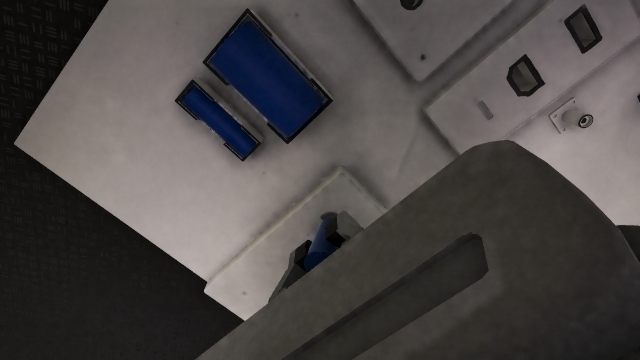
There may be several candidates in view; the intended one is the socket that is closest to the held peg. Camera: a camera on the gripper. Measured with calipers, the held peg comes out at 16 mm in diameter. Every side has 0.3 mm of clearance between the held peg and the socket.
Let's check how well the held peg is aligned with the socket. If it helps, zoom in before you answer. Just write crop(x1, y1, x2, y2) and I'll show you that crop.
crop(270, 170, 400, 300)
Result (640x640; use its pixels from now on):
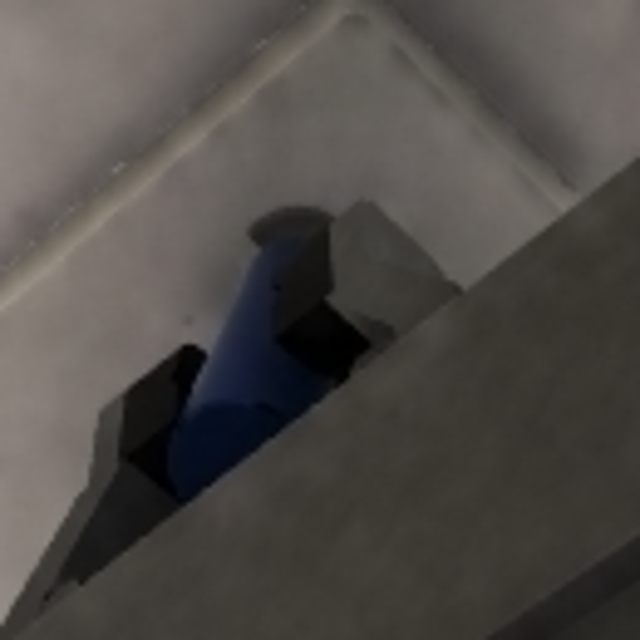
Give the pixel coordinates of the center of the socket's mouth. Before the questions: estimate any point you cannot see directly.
[297, 257]
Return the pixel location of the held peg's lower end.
[301, 290]
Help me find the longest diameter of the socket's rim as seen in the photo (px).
116
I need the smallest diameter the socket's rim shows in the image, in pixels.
99
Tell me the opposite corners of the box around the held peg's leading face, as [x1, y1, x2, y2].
[244, 236, 359, 344]
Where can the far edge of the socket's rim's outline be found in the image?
[300, 307]
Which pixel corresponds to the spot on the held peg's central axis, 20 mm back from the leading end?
[279, 352]
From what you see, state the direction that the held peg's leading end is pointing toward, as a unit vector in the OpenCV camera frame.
[0.17, -0.23, 0.96]
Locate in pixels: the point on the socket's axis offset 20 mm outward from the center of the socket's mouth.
[301, 337]
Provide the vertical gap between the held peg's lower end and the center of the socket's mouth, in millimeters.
11.5
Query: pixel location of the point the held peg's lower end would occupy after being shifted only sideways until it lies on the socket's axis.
[299, 301]
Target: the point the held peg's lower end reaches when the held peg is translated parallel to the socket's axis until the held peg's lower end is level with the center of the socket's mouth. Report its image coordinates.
[299, 246]
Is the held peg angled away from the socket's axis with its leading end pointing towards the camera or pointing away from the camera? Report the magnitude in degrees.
10° away
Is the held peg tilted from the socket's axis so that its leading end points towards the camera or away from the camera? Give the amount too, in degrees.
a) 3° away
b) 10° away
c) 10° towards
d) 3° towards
b
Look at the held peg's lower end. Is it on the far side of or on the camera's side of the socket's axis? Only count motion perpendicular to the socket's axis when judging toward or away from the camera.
Camera's side
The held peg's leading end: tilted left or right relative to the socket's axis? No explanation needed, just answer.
Right
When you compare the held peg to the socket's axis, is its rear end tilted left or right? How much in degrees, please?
9° left
